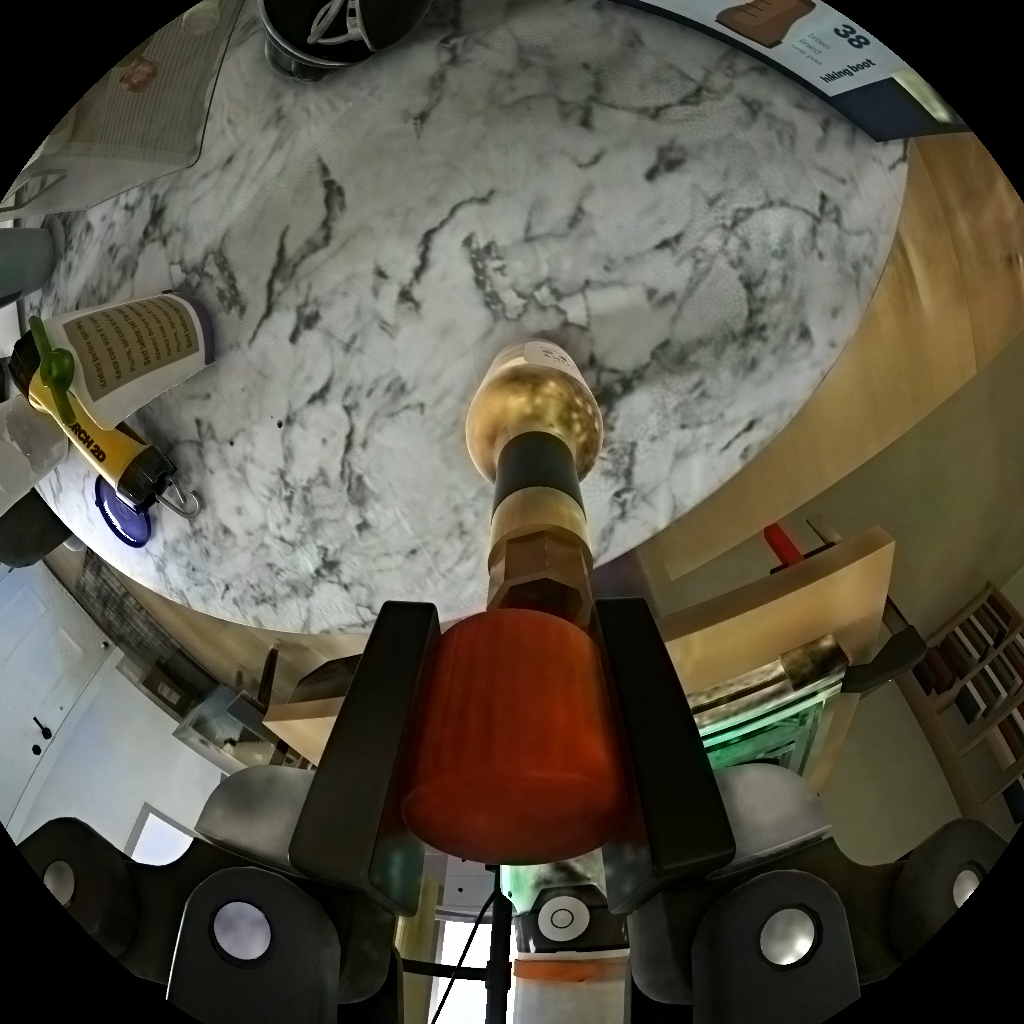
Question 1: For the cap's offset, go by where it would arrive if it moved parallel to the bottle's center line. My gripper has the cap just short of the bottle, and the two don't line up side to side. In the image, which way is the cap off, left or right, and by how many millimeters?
Left, 4 mm
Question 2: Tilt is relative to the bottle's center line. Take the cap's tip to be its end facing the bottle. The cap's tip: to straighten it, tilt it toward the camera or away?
Toward, by 10°.
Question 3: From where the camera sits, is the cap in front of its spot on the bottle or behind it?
in front
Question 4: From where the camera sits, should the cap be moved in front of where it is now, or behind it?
behind
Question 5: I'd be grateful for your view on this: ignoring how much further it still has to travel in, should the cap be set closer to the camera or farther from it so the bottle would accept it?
farther
